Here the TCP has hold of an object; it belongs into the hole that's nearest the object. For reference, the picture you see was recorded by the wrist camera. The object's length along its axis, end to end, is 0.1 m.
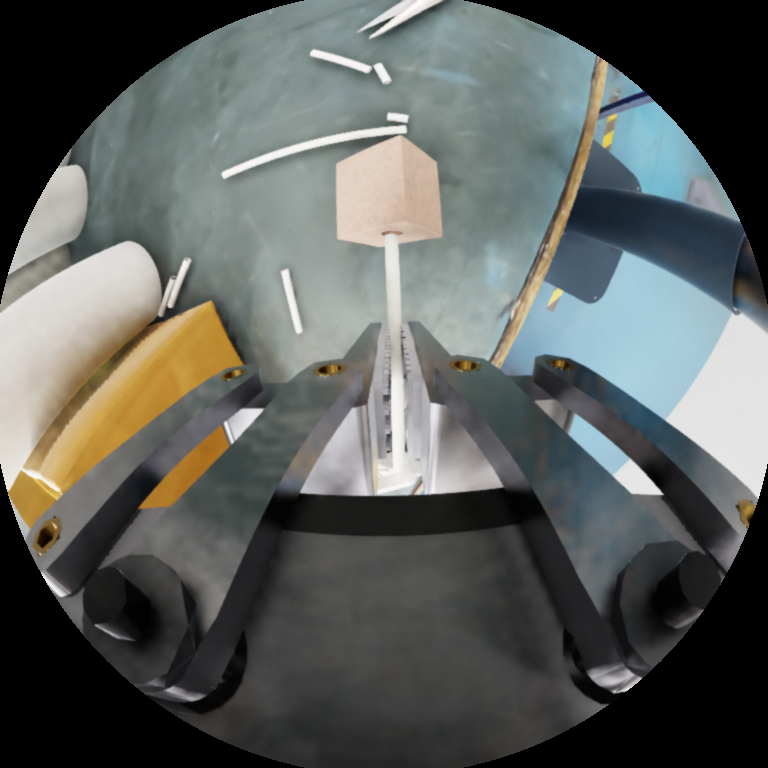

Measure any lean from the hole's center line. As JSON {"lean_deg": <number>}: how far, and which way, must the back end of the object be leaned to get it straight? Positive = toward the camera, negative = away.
{"lean_deg": -5}
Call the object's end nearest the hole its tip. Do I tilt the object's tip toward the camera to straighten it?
Yes.
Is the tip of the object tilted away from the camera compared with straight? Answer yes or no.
yes
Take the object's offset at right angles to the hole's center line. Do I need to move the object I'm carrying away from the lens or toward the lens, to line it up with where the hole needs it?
I need to move it away from the lens.
